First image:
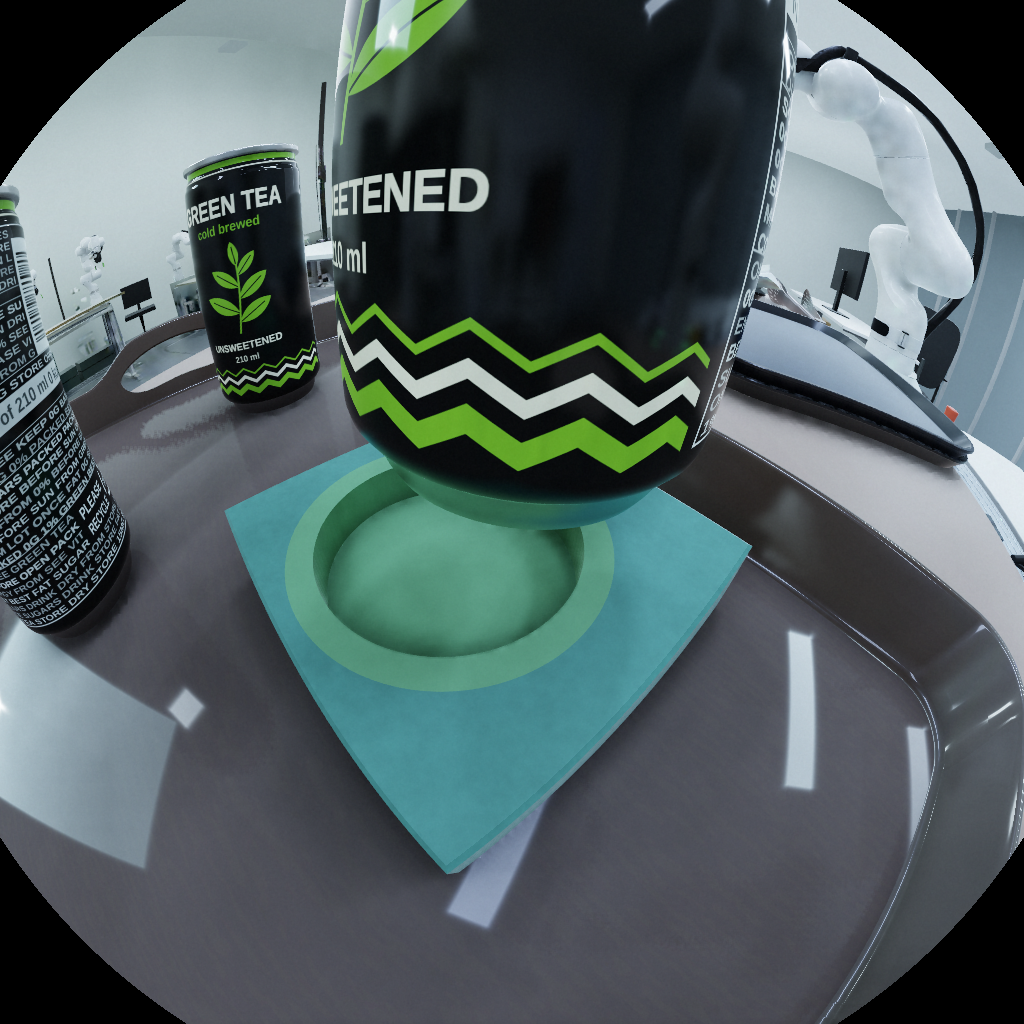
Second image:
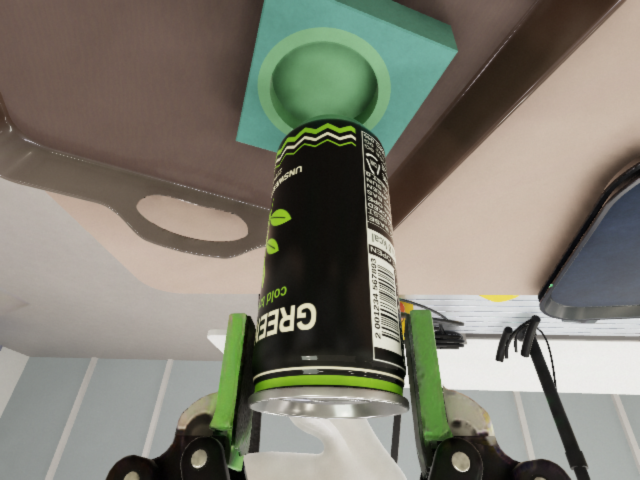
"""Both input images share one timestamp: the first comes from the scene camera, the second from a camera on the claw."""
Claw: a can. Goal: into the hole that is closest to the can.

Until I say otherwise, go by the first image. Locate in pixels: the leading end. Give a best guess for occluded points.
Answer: [523, 437]

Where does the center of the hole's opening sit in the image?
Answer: [446, 534]

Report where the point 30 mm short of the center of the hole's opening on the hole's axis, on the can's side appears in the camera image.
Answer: [437, 396]

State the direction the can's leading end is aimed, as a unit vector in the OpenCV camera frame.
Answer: [-0.09, 0.75, 0.65]

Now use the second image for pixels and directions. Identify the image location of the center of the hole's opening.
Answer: [323, 95]

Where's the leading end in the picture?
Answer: [330, 148]

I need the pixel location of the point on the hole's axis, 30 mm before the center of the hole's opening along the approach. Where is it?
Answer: [321, 135]

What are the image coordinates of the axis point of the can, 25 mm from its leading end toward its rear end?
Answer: [330, 187]

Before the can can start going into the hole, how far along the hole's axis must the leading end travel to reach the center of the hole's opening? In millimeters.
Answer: 24 mm

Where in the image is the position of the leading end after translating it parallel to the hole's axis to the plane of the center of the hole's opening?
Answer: [332, 117]

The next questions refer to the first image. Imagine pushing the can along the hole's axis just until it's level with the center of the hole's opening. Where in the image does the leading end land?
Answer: [515, 544]

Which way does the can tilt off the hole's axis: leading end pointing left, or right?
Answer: left

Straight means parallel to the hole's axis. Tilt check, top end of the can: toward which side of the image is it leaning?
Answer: Right

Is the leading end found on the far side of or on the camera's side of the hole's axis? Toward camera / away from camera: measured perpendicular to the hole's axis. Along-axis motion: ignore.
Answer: camera's side

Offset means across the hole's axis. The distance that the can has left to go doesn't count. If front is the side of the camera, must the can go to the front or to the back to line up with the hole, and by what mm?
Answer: To the back, 3 mm.

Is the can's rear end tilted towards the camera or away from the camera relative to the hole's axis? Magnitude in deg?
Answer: 0.1 degrees away

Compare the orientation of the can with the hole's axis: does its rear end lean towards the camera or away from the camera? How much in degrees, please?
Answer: 0.1 degrees away

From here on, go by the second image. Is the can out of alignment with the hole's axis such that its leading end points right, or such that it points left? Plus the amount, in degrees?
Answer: 1.4 degrees left
